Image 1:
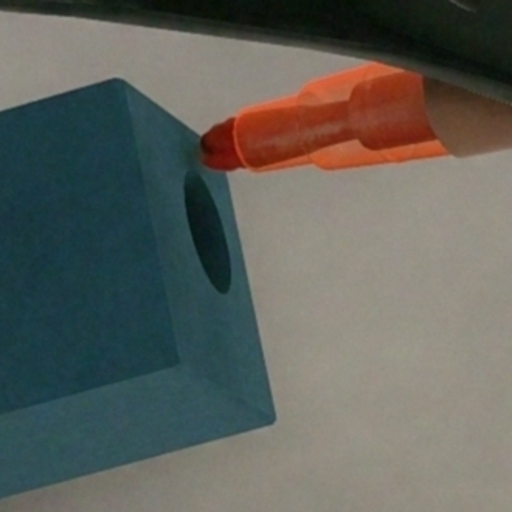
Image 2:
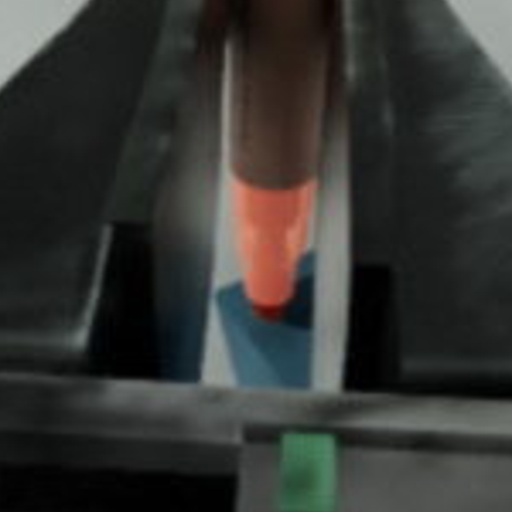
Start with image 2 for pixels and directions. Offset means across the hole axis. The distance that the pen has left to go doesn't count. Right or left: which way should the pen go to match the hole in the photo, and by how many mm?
Right, 7 mm
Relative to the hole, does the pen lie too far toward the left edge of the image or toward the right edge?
It lies too far toward the left edge.
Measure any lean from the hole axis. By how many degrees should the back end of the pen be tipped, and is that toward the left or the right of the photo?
11°, toward the left.
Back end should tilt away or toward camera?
away
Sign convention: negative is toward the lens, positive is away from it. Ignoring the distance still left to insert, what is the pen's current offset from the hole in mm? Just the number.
-3
